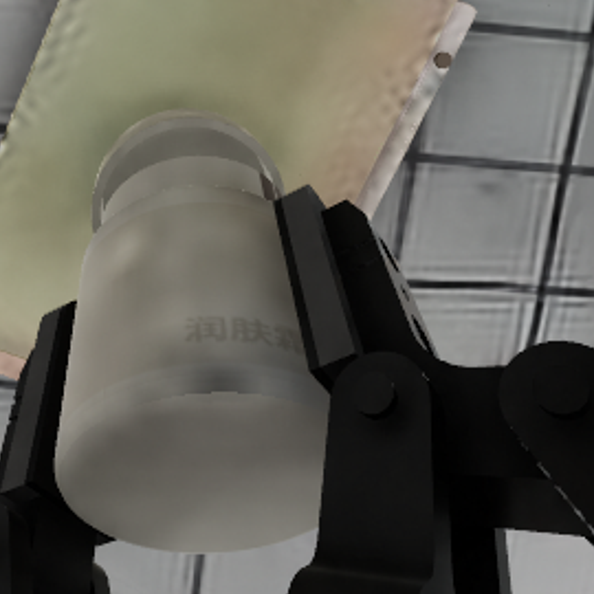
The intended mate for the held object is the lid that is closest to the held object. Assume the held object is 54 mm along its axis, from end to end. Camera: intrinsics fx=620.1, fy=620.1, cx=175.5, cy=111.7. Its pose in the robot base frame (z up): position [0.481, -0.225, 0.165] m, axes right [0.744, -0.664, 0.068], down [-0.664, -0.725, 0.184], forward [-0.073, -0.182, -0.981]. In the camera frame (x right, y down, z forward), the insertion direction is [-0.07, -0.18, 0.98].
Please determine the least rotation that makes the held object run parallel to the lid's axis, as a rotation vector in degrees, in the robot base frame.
[-15, 17, 0]

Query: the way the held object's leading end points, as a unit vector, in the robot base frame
[0.29, 0.25, -0.92]

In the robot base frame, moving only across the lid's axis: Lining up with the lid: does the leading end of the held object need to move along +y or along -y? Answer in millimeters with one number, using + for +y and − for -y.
0

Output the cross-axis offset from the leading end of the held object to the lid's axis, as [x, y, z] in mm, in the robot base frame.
[-0.2, 0.4, 0.0]

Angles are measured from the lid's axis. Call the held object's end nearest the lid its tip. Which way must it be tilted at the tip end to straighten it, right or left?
left

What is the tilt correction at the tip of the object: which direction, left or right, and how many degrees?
Left, 8°

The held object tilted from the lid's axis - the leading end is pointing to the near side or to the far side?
near side

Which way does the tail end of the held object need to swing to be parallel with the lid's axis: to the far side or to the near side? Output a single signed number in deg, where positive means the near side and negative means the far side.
+21
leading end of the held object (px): (196, 231)
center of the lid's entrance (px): (190, 213)
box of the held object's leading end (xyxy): [101, 156, 290, 295]
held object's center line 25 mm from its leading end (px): (202, 325)
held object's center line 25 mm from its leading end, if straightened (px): (210, 282)
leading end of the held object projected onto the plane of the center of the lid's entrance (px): (191, 214)
